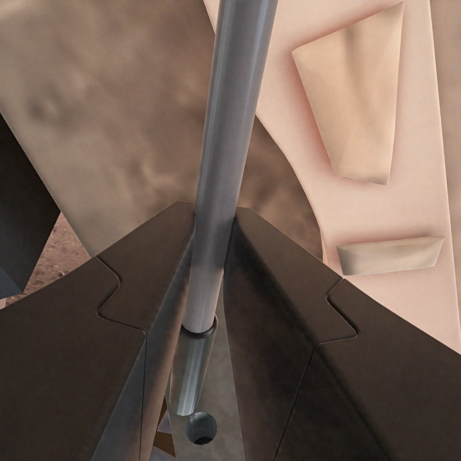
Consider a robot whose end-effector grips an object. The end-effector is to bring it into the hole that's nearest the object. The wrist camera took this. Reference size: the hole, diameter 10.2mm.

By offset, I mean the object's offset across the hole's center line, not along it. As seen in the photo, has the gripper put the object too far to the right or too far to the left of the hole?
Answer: It has put it too far to the left.
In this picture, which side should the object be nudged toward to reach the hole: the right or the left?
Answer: It should be nudged toward the right.
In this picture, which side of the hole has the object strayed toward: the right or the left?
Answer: It has strayed toward the left.
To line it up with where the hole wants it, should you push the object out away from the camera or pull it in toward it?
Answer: Pull in
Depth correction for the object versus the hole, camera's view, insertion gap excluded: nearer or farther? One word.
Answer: nearer
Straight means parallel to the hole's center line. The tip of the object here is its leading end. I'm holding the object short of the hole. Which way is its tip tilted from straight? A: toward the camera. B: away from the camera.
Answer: A
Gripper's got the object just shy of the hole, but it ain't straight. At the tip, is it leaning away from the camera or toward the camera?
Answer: Toward
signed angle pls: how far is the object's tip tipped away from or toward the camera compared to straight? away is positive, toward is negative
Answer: -4°
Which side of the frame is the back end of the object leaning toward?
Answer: Right
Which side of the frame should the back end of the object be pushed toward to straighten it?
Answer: Left
